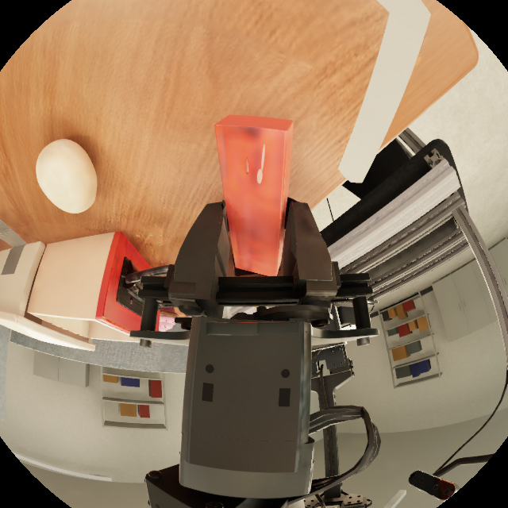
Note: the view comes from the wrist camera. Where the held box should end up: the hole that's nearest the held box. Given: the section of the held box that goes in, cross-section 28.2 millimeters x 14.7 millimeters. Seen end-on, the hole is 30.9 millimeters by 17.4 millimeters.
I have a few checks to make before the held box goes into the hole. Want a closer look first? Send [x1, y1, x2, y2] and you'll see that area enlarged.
[150, 50, 410, 310]
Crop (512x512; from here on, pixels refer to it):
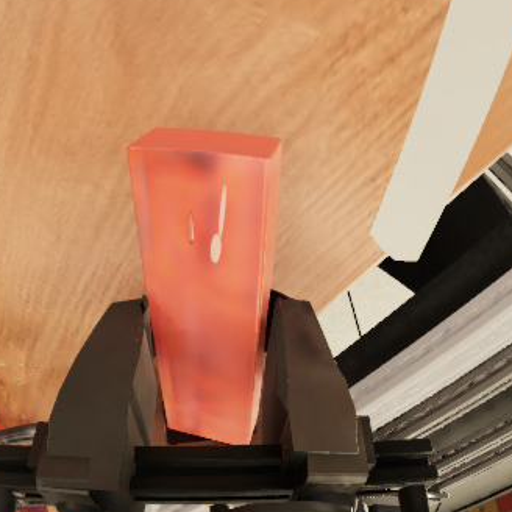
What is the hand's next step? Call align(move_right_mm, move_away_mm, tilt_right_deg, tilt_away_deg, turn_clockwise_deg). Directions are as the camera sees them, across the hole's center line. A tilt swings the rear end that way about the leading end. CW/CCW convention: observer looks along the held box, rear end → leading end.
align(-1.6, 2.7, 0, -7, -25)
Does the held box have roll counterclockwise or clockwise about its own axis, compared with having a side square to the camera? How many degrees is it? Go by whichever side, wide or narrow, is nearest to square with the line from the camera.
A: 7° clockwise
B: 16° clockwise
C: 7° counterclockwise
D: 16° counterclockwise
B
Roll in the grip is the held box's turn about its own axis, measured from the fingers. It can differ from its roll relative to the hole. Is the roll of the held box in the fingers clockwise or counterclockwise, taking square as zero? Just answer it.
Clockwise
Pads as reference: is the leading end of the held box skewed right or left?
Left
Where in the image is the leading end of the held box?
(213, 422)
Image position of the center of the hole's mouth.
(208, 417)
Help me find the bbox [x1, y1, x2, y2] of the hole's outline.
[161, 390, 257, 445]
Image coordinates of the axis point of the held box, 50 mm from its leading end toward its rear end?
(214, 307)
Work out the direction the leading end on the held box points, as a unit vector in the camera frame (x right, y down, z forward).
[0.01, 0.61, 0.80]
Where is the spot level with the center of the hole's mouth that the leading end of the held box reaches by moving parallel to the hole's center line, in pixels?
(213, 424)
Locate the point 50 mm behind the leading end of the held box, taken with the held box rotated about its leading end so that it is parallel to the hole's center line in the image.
(216, 323)
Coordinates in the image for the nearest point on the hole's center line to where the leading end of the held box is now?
(208, 415)
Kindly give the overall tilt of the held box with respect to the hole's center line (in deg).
7°
